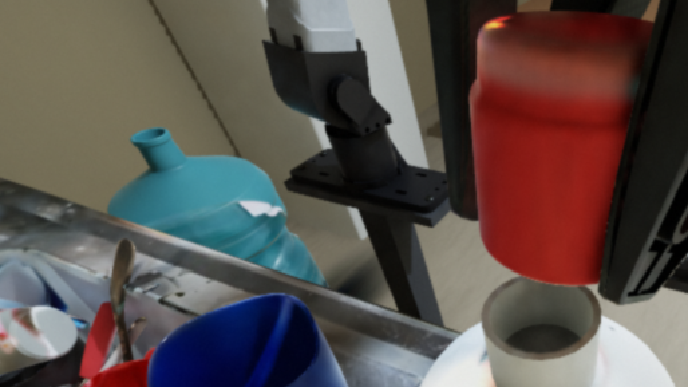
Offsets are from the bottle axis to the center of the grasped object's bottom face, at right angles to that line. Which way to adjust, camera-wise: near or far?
Near.
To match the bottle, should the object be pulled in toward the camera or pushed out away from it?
Pulled in
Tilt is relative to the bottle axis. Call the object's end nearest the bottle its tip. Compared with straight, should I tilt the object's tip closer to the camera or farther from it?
Farther from the camera.
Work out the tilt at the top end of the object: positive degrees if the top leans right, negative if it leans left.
+4°
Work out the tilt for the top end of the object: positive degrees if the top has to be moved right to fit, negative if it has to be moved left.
-4°
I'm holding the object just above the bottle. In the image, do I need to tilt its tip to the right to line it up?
Yes
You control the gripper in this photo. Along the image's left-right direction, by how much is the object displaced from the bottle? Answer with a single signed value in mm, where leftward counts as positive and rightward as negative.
-5 mm
